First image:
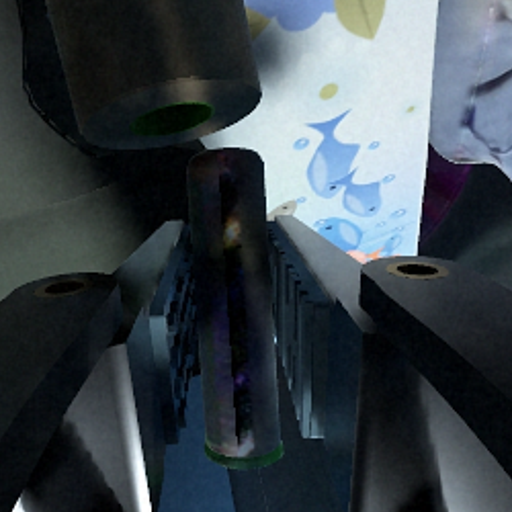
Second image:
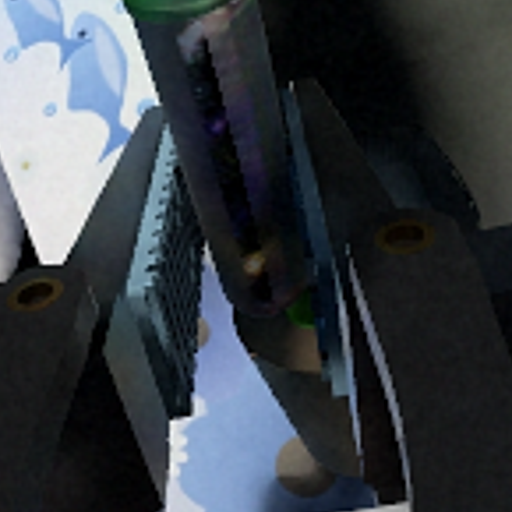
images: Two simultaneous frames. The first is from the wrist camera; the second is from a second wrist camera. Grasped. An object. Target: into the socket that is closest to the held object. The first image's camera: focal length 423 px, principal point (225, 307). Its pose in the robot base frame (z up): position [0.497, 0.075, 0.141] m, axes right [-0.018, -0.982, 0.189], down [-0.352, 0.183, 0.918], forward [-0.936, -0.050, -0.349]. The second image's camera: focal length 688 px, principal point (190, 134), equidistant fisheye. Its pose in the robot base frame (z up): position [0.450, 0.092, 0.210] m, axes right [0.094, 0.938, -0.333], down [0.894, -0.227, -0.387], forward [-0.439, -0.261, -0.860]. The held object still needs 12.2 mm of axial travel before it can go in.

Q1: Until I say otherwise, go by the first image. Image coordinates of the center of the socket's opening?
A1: (173, 120)
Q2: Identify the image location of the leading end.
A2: (224, 158)
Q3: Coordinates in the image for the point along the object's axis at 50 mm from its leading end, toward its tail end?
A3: (235, 373)
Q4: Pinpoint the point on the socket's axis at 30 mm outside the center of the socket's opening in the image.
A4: (201, 244)
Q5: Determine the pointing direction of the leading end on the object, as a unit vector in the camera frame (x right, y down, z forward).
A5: [-0.05, -1.00, -0.07]
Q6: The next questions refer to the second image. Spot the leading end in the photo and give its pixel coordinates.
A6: (266, 282)
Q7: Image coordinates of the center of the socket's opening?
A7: (324, 287)
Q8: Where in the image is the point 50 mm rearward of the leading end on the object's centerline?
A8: (219, 84)
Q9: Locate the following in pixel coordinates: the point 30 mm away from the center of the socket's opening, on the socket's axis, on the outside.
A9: (284, 191)
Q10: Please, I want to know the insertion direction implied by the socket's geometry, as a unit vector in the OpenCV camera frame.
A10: [0.38, 0.75, 0.54]
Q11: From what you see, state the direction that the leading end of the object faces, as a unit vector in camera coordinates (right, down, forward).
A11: [0.22, 0.75, 0.62]
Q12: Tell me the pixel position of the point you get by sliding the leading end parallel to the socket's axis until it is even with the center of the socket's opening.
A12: (284, 316)
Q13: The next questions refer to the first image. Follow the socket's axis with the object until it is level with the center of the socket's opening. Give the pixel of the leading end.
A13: (212, 104)
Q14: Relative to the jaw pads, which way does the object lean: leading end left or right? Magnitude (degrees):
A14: 0 degrees
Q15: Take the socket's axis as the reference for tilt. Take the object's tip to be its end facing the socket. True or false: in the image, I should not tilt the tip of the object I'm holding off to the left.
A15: False
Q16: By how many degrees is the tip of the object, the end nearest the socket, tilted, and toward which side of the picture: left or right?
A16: 10° to the right
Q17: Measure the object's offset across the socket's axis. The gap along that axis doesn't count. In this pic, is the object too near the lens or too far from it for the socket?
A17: Too near
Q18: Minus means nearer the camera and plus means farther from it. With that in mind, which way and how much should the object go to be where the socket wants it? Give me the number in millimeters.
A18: +5.0 mm
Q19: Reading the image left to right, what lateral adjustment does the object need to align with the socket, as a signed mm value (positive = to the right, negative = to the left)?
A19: -9.8 mm
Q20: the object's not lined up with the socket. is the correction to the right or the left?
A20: to the left
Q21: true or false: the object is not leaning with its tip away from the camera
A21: false
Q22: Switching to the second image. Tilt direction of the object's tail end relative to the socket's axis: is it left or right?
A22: Right
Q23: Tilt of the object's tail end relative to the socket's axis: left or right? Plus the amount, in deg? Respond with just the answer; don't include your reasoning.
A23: Right, 9 degrees
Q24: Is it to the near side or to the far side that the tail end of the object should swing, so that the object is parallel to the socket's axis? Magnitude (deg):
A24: Far side, 6 degrees
